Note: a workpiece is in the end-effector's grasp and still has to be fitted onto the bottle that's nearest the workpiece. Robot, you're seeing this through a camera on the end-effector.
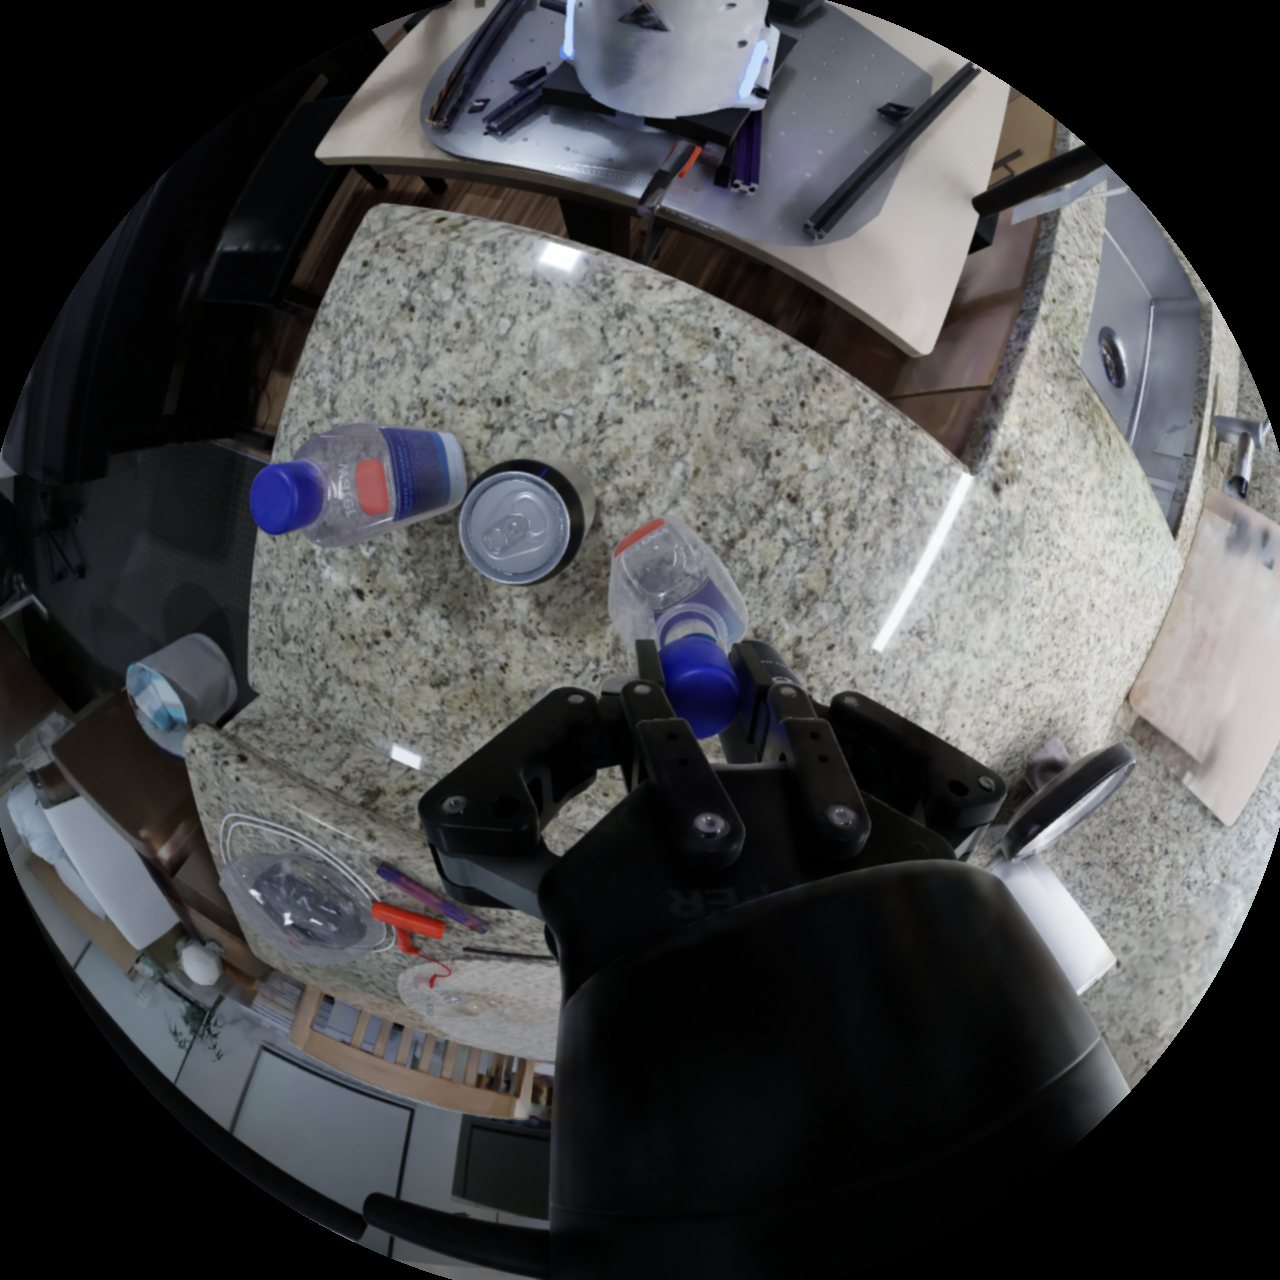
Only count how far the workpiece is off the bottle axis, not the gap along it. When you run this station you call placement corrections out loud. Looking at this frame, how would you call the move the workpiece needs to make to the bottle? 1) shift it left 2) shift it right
2
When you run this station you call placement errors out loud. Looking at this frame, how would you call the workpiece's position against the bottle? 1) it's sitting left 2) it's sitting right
1
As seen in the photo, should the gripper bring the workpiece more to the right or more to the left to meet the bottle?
It should bring it more to the right.
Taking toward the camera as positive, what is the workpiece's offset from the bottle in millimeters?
-2 mm
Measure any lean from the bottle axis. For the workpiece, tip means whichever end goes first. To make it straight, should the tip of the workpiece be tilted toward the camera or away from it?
The tip should be tilted 2° away from the camera.
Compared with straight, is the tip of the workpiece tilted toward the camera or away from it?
The tip is tilted 2° toward the camera.
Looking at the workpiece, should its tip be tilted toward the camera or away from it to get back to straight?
away
